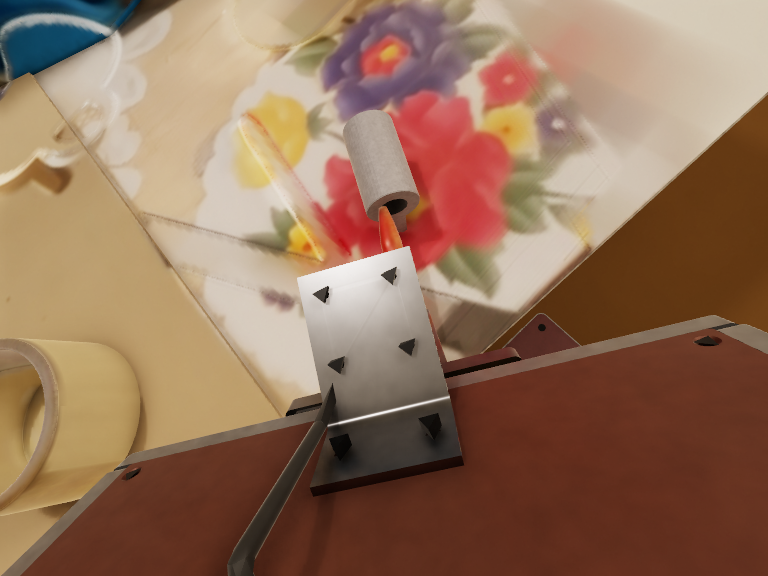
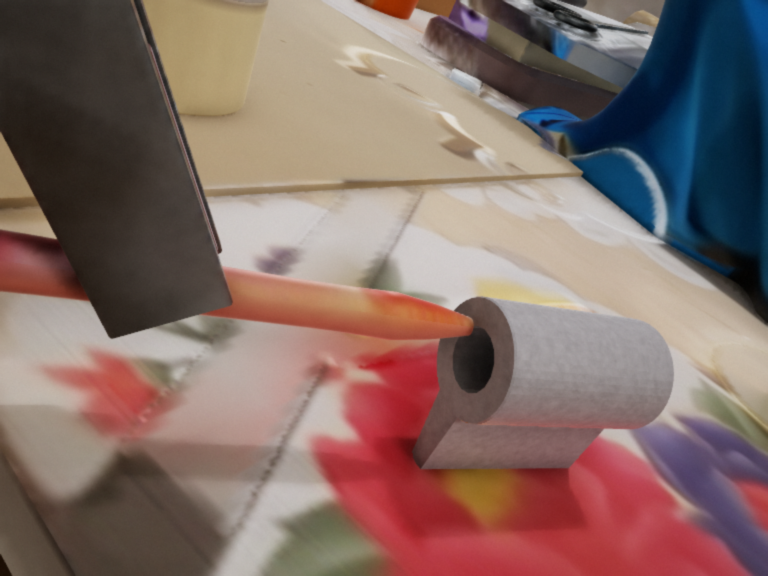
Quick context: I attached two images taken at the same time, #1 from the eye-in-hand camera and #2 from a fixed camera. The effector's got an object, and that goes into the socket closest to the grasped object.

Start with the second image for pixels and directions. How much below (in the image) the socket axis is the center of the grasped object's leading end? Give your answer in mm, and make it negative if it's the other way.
-7.5
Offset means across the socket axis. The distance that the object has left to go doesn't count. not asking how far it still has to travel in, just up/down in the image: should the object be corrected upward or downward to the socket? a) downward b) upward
a
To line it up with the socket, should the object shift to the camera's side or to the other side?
the camera's side
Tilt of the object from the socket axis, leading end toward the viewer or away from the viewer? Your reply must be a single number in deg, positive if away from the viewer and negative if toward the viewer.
-4
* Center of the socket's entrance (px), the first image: [393, 207]
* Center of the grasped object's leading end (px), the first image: [382, 208]
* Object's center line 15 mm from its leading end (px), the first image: [389, 234]
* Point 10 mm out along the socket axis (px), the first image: [398, 223]
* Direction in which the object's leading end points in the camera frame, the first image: [-0.22, -0.94, 0.27]
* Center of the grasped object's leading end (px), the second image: [468, 326]
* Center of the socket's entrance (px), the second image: [472, 359]
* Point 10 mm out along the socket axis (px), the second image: [437, 356]
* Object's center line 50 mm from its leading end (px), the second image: [261, 297]
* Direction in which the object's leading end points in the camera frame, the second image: [0.89, 0.14, 0.44]
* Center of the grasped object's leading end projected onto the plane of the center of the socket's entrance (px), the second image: [472, 327]
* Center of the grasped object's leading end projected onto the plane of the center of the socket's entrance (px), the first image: [382, 206]
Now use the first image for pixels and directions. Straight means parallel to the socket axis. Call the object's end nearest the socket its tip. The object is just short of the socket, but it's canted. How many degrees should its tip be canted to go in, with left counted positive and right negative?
+4°
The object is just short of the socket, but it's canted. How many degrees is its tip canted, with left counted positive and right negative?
-4°
